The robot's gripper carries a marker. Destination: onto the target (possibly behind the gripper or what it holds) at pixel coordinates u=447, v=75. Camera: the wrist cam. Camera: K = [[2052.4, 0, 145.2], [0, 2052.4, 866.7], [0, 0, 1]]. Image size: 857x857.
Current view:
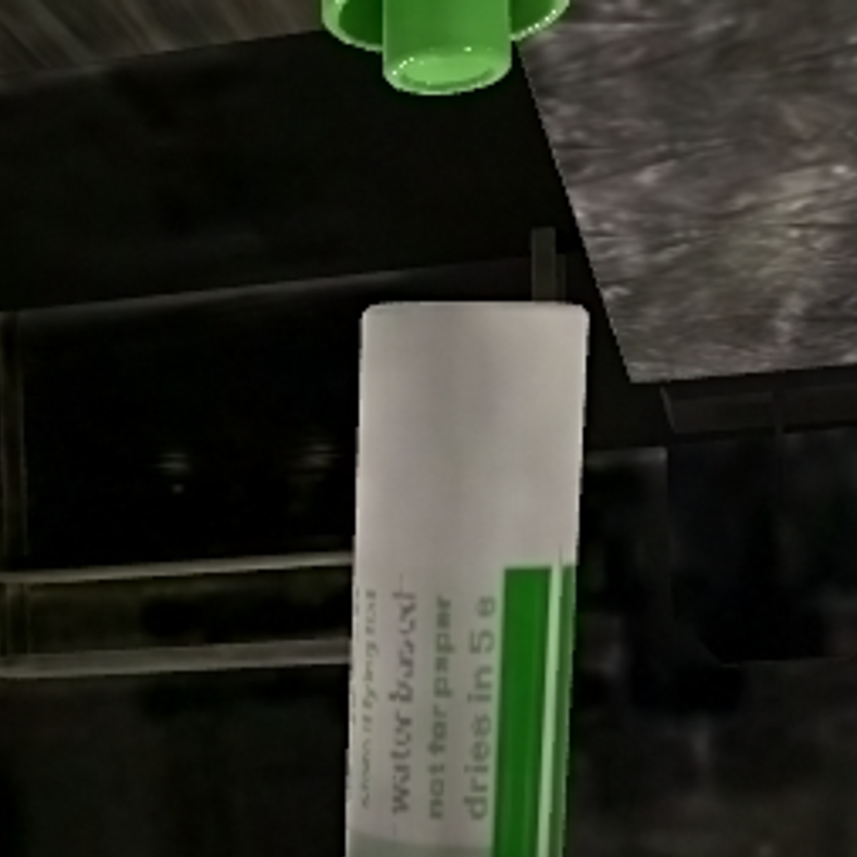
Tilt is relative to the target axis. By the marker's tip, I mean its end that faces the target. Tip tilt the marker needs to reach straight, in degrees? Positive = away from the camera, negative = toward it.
+10.3°
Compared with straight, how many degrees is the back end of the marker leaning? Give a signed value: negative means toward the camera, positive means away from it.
+10.3°
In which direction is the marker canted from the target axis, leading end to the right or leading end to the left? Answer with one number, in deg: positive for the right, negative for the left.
3.9
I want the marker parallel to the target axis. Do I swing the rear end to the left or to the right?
right
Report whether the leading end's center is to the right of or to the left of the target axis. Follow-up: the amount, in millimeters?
right, 1.6 mm
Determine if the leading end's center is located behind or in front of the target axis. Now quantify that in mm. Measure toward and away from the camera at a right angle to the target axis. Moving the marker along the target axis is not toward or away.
in front, 1.7 mm
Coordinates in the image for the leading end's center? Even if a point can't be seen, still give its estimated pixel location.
(474, 305)
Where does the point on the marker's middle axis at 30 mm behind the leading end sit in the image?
(459, 699)
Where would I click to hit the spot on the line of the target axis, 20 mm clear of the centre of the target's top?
(454, 339)
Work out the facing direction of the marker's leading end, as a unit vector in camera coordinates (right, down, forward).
[0.01, -0.98, -0.22]
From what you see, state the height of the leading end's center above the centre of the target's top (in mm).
18.0 mm
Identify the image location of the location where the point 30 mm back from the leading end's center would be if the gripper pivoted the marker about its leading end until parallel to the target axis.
(485, 702)
